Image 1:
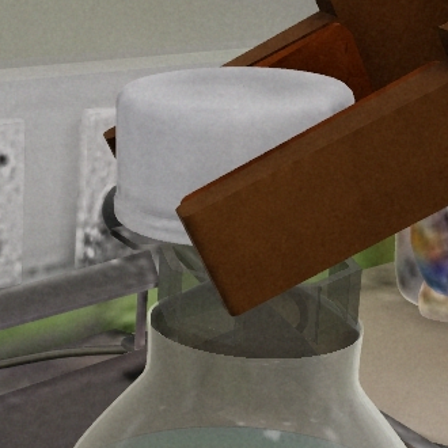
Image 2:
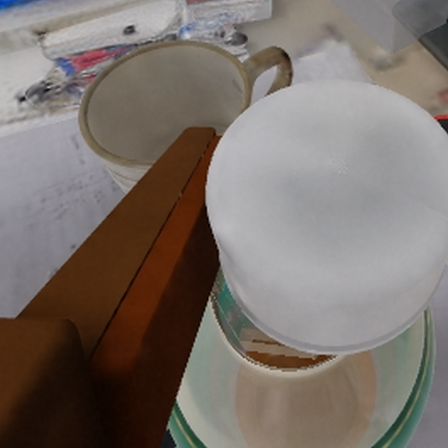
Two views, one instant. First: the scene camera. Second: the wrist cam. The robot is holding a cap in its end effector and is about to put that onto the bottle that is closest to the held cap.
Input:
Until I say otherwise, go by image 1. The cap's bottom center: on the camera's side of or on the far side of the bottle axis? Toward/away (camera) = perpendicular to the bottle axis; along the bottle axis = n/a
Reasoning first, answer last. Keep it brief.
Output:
Image 1: bottom at [236, 211], bottle at [259, 256]
Image 2: bottom at [334, 230], bottle at [293, 251]
Let g be the gap along the axis, d the offset away from image 1's camera, and s the offset to the right in image 1
s ≈ -3.3 mm
In image 1 it looks 5.4 mm out along the axis: 0.96 g + 0.29 d = 5.4
In image 2 it looks 5.9 mm across the axis (right is positive): 0.88 d - 0.48 s = 5.9
Solving: g = 4.1 mm, d = 4.9 mm
Answer: far side
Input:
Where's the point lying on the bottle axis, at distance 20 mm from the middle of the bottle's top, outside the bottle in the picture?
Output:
[270, 96]
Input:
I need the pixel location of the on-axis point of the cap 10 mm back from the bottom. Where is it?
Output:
[235, 134]
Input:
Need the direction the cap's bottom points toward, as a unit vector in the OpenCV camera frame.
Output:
[0.01, 0.97, 0.26]
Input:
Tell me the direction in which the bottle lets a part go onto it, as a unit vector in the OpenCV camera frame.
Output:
[-0.06, 0.97, 0.23]
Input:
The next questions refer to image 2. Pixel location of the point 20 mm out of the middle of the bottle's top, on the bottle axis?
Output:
[287, 186]
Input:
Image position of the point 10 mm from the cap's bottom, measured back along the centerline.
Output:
[337, 192]
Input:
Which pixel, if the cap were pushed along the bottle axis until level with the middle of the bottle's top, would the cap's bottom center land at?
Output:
[333, 241]
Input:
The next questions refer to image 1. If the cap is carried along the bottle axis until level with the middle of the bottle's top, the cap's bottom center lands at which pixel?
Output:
[234, 244]
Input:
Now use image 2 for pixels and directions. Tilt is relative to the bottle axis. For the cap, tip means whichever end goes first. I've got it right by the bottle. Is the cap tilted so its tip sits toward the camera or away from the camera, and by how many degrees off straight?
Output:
Tip toward the camera, 4°
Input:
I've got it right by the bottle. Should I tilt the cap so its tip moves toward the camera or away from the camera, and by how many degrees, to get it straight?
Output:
Tip away from the camera, 4°
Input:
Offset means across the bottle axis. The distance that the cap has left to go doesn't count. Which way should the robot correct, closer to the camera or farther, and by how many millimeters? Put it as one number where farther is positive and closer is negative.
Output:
-1.3 mm
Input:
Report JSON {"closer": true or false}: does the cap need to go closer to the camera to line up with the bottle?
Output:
{"closer": true}
